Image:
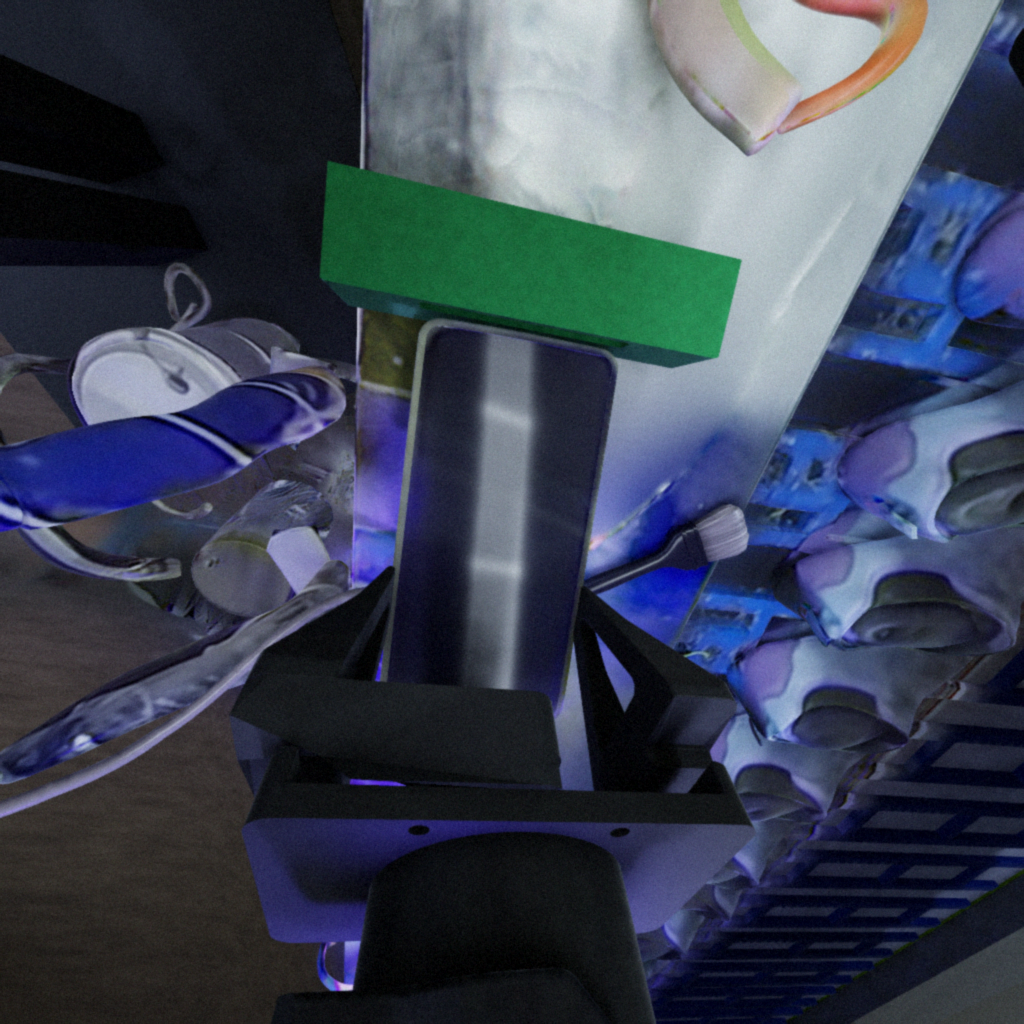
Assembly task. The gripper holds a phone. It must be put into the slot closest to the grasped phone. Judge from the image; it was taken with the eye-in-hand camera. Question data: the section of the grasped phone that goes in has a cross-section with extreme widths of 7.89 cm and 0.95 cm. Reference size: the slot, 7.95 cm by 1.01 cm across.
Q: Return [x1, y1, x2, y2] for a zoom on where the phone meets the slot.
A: [210, 150, 800, 740]
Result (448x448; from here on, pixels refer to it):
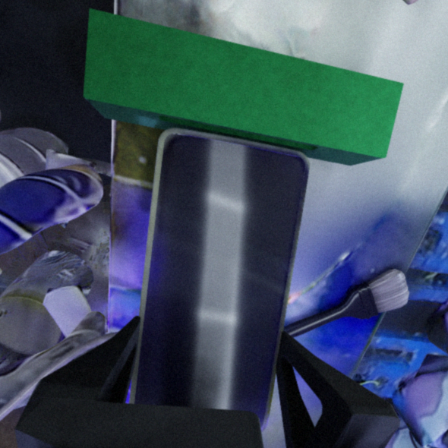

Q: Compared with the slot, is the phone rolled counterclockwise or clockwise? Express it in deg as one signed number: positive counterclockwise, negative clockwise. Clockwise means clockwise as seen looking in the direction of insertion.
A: -1

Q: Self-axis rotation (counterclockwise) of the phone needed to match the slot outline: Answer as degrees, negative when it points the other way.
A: 1

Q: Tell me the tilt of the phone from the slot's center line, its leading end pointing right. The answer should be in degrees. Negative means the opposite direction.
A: -1

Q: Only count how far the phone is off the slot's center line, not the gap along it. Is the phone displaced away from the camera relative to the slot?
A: Yes

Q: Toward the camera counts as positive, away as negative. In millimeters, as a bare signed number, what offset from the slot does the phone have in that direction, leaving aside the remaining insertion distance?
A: -6.3

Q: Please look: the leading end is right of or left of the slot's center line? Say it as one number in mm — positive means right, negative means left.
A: -0.3

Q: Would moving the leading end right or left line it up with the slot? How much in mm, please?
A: right, 0.3 mm

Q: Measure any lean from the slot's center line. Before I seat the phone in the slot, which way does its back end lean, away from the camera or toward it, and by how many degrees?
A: Toward the camera, by 4 degrees.

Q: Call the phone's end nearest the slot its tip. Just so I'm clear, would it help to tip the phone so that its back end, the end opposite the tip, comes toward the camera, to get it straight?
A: No
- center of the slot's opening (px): (239, 133)
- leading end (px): (238, 140)
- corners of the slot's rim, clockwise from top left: (157, 114), (319, 147), (312, 150), (159, 120)
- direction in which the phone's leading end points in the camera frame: [0.14, -0.98, -0.13]
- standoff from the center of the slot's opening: 1.9 mm
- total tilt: 4°
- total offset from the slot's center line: 6.3 mm
